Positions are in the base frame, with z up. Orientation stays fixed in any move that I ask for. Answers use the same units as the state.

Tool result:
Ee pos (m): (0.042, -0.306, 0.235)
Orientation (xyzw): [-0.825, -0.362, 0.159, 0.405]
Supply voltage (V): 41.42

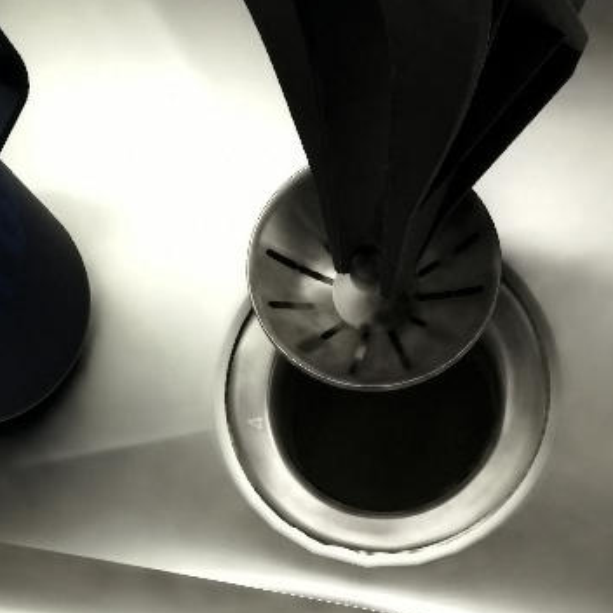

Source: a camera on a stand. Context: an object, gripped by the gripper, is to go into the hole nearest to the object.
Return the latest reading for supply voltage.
41.42 V
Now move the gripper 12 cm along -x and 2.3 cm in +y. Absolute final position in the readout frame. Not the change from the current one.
(-0.078, -0.283, 0.235)
